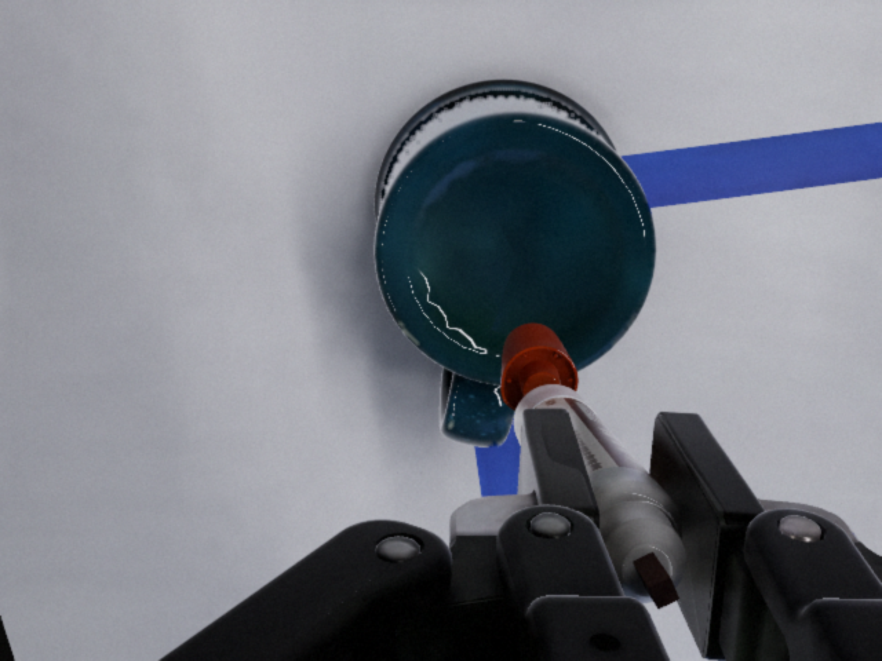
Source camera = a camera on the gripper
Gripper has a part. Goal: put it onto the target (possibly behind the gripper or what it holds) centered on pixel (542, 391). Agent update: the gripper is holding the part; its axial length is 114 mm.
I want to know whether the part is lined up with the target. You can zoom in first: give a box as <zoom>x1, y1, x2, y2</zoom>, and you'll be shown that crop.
<zoom>470, 360, 610, 500</zoom>
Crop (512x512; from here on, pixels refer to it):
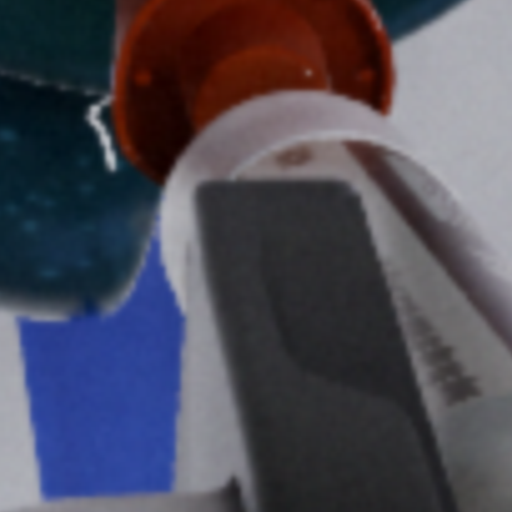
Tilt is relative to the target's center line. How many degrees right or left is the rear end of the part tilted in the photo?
4° right.
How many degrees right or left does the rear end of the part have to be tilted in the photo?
4° left.
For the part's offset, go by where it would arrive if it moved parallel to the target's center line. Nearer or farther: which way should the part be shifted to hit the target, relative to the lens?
Nearer
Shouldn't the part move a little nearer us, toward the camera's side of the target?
Yes
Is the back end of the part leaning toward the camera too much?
Yes
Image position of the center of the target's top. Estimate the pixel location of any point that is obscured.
(263, 115)
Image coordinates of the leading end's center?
(298, 227)
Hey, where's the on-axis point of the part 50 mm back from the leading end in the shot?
(422, 416)
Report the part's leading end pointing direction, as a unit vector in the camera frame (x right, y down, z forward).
[-0.02, -0.10, 0.99]
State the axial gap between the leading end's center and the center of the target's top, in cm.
0.39 cm
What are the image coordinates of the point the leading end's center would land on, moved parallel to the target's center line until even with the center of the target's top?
(292, 203)
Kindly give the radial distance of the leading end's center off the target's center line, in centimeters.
0.64 cm
